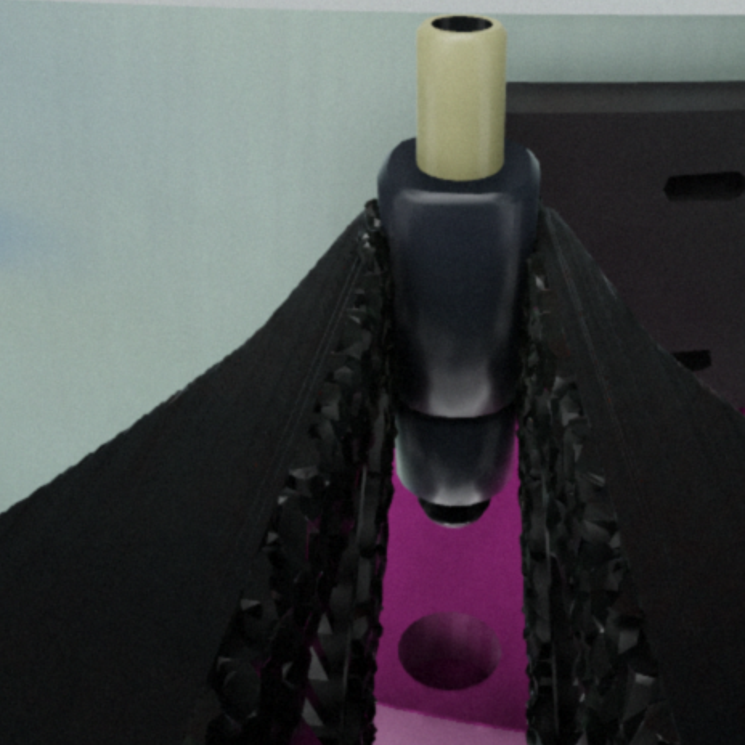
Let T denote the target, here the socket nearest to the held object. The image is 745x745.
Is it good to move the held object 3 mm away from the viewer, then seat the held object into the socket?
Not yet. That move goes the wrong way. Shift the held object 3 mm toward the viewer. Then slide it straight in.

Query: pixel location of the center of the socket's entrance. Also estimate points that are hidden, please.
[449, 650]

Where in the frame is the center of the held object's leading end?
[454, 507]

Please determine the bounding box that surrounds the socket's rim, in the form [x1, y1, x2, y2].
[397, 611, 501, 690]

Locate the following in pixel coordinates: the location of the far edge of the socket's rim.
[451, 611]

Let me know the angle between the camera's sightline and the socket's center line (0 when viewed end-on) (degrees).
30

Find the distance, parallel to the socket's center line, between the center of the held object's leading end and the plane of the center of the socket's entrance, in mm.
35 mm

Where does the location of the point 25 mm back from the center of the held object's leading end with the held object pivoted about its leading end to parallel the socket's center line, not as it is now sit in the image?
[459, 374]

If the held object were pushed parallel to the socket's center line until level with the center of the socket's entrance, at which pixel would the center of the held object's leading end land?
[449, 635]

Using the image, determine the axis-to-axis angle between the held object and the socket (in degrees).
2
